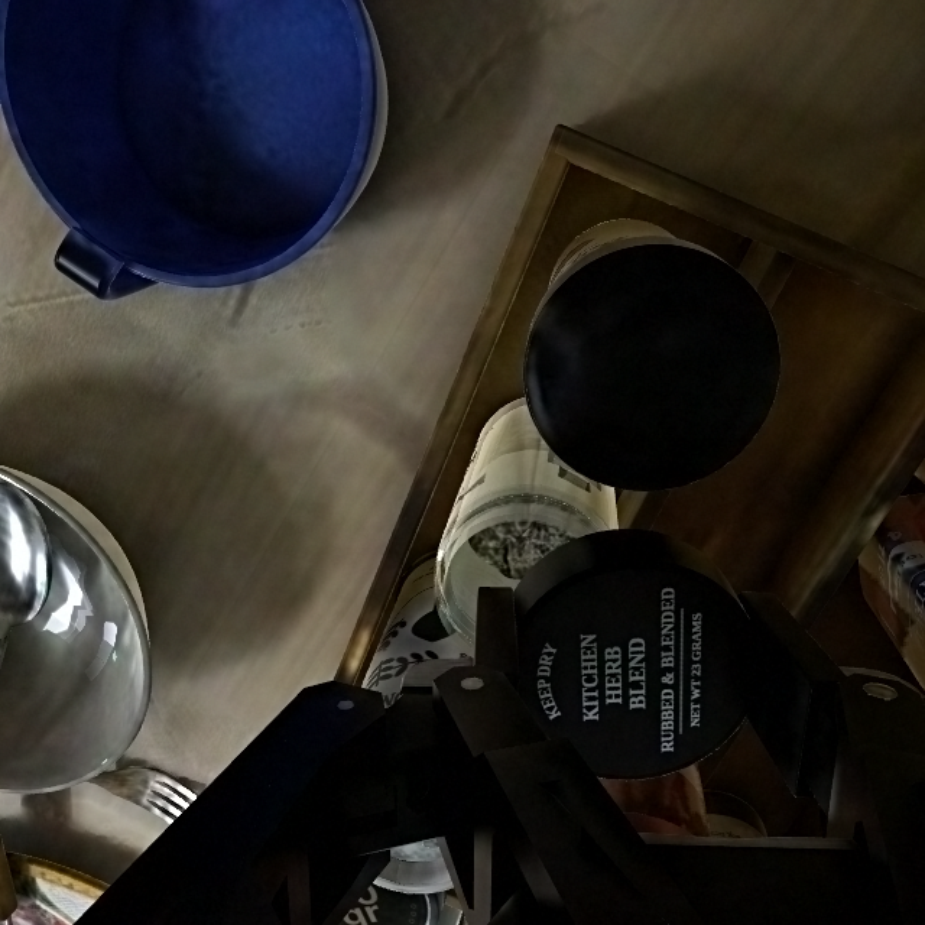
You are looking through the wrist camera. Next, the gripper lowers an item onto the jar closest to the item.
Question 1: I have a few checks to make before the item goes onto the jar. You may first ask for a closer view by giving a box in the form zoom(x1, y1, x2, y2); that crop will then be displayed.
zoom(300, 260, 850, 810)
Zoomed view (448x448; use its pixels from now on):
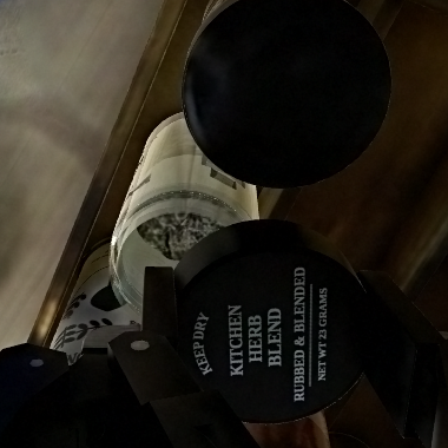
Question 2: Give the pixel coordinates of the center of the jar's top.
(182, 275)
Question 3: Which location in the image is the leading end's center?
(260, 308)
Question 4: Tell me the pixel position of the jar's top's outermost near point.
(183, 206)
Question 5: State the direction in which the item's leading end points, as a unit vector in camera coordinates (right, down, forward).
[0.02, -0.32, 0.95]
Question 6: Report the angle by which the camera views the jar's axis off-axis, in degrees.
30
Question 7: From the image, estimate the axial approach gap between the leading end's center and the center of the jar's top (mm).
24
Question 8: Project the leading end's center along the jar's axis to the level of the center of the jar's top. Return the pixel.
(256, 261)
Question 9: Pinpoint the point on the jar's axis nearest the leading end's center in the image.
(176, 321)
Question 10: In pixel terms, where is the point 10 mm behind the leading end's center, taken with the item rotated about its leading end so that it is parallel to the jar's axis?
(262, 331)
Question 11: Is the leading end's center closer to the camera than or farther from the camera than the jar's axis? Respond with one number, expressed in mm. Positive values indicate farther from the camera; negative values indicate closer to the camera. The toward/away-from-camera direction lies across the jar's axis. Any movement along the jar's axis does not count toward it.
-6
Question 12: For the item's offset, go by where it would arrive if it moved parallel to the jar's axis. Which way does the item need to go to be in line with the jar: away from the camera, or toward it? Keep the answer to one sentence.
It needs to go away from the camera.
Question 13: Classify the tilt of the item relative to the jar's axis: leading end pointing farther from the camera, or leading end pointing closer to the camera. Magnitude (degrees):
2° farther
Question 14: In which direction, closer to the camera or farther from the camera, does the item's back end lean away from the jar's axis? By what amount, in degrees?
2° closer
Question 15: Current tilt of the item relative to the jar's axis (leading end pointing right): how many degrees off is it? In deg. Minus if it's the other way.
-7
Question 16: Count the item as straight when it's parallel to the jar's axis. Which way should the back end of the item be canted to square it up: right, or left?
It should be canted left.
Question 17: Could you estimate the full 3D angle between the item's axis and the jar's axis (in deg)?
7
